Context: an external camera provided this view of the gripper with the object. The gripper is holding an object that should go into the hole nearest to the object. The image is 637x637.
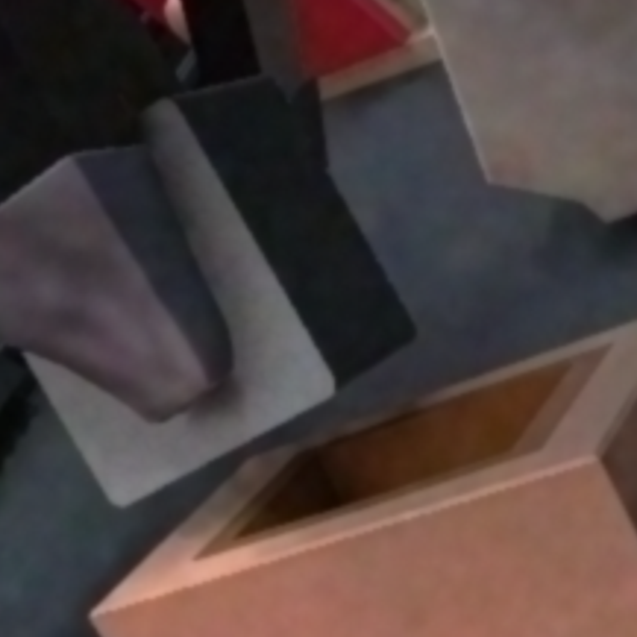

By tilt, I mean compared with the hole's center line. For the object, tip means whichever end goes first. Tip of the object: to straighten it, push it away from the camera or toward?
Away

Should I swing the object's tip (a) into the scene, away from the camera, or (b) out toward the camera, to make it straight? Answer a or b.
a

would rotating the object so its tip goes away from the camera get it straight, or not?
yes

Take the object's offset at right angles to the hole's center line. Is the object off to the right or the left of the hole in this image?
The left

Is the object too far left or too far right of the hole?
left

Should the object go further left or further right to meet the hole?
right

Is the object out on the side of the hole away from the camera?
Yes

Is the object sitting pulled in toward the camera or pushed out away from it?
Pushed out away from the camera, 13.8 mm.

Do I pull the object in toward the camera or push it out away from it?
Pull it in toward the camera, 13.8 mm.
